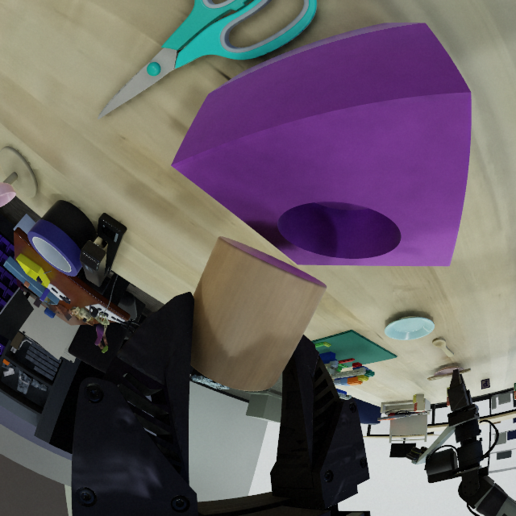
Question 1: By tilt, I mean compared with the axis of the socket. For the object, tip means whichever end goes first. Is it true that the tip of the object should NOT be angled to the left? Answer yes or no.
no

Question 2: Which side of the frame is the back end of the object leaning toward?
Left

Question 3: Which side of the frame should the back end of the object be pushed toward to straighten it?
Right

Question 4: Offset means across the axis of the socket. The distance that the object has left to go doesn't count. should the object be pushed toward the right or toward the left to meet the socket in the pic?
toward the right

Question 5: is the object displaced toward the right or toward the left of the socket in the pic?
toward the left

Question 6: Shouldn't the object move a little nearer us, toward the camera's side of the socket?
Yes

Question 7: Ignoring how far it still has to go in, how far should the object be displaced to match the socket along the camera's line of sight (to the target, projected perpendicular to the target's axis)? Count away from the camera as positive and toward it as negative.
-6.3 mm

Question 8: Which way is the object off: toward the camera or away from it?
Away from the camera, 6.3 mm.

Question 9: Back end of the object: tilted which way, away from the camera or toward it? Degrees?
Away from the camera, 19°

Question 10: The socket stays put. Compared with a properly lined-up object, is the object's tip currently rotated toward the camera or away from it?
The tip is rotated 19° toward the camera.

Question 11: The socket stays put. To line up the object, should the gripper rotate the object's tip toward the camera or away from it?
Rotate the tip 19° away from the camera.
